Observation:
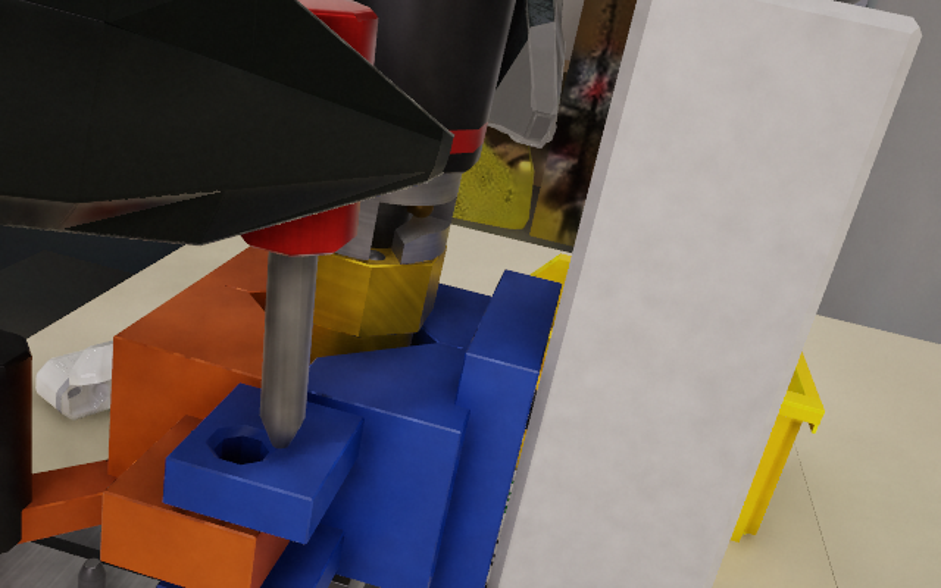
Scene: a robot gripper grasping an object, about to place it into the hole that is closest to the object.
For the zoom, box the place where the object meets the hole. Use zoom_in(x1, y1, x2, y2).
zoom_in(130, 290, 410, 570)
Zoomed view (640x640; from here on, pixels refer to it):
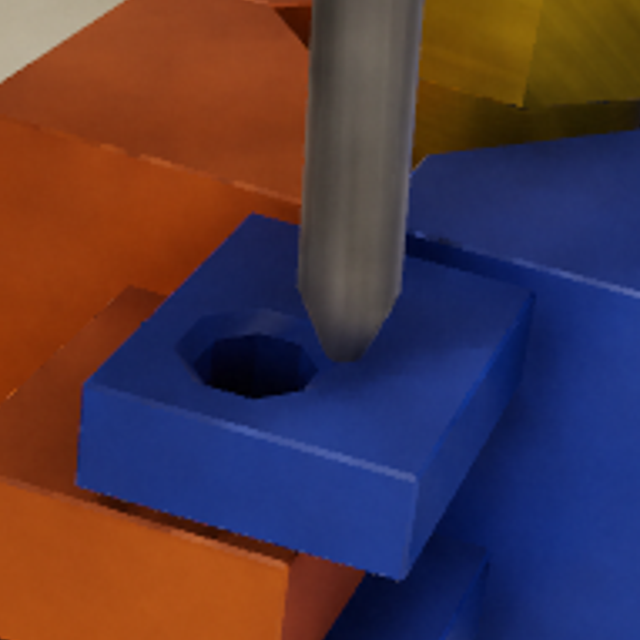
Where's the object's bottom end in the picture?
(344, 354)
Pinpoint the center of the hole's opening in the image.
(257, 351)
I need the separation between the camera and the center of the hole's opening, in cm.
13.4 cm
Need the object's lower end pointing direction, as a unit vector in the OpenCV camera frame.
[-0.14, 0.90, 0.41]
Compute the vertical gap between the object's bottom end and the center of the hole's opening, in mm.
1.2
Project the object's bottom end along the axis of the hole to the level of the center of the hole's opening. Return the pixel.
(342, 369)
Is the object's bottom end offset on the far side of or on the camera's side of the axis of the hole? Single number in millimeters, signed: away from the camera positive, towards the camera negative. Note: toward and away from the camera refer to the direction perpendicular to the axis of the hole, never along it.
-1.3
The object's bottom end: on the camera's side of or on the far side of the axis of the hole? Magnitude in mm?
1.3 mm to the camera's side
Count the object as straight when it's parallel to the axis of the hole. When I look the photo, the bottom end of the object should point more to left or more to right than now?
left
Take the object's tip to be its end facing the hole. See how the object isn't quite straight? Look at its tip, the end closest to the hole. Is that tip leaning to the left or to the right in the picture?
Right
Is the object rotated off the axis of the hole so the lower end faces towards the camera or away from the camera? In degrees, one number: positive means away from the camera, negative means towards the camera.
1
